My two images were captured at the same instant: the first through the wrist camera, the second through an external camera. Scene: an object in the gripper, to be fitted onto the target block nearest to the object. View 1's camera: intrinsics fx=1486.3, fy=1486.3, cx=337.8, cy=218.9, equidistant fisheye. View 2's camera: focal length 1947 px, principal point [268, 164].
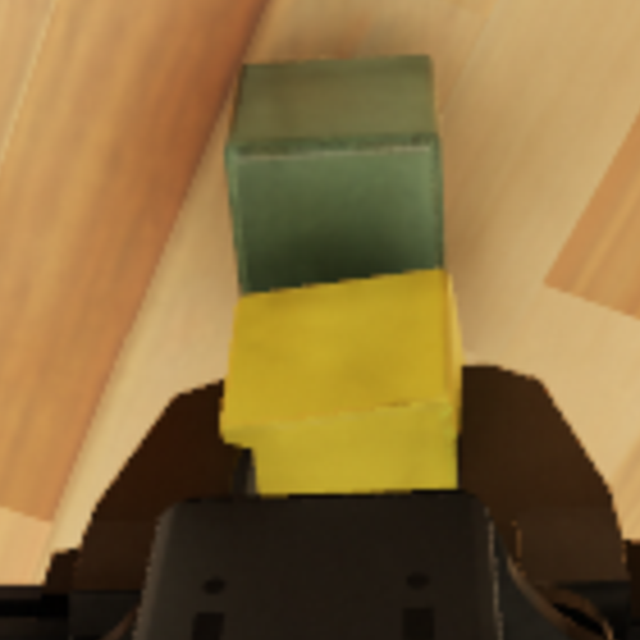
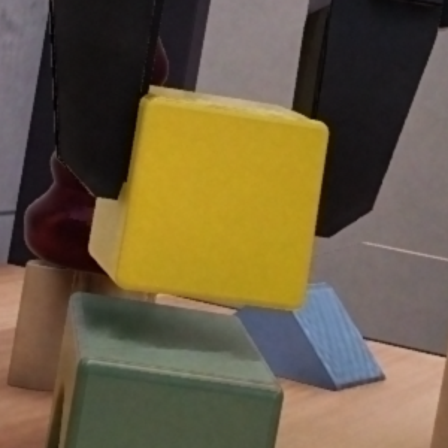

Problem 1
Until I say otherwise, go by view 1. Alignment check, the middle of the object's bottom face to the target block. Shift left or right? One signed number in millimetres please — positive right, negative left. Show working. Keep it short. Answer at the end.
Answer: Leading end at [359, 363], target block at [345, 330]
Gap along the axis ≈ 8.3 mm
Pushed straight on, it lands at [360, 329]
Its miss has a component of 15.0 px right
Scale that way ≈ 6.91 px/mm
Offset = 15.0 / 6.91 = 2.2 mm
Answer: -2.2
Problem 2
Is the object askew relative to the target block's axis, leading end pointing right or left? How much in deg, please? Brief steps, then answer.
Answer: Leading end at [359, 363]
20 mm back along its center line: [357, 457]
If it were straight, that would be at [358, 455]
The difference has a component of 0.8 px left
At about 7.74 px/mm, that's 0.8 / 7.74 = 0.1 mm
Its rear end leans asin(0.1 / 20) = 0° that way
Answer: 0°
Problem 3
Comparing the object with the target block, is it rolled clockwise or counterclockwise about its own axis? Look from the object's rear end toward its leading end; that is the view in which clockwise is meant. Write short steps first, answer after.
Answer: Across its leading end, its midline runs from [257, 377] to [463, 349]
Matched to the target block, that would run from [255, 367] to [464, 359]
So it's rolled about 7° counterclockwise
Answer: Counterclockwise
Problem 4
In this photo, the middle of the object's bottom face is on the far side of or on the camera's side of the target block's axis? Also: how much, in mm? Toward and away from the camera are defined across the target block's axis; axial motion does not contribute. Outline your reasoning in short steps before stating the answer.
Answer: View 1: leading end at [359, 363], target block at [345, 330]
View 2: leading end at [191, 283], target block at [168, 333]
Let g be the gap along the axis, d the offset away from view 1's camera, and s the offset to the right in view 1
s ≈ 2.2 mm
In view 1 it looks 4.6 mm out along the axis: 0.58 g + 0.82 d - 0.01 s = 4.6
In view 2 it looks 8.2 mm out along the axis: 0.99 g - 0.16 d = 8.2
Solving: g = 8.3 mm, d = -0.2 mm
Answer: 0.2 mm to the camera's side
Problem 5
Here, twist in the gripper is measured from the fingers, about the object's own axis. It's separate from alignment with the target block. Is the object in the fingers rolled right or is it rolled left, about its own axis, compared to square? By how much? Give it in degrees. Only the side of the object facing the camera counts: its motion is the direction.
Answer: 7° left
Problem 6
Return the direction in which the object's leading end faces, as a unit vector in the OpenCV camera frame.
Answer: [0.02, -0.52, 0.85]
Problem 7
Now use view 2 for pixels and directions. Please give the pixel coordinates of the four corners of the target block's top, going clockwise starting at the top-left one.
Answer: [70, 288], [241, 314], [287, 387], [79, 356]
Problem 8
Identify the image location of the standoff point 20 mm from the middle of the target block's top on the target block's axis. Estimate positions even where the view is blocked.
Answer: [190, 208]
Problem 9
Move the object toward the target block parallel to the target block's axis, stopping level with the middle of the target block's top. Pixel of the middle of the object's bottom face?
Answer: [182, 335]
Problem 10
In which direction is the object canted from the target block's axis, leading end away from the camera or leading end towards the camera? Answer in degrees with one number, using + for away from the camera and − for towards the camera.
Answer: 1
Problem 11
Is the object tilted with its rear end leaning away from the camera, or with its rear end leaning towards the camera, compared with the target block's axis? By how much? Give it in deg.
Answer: 1° towards
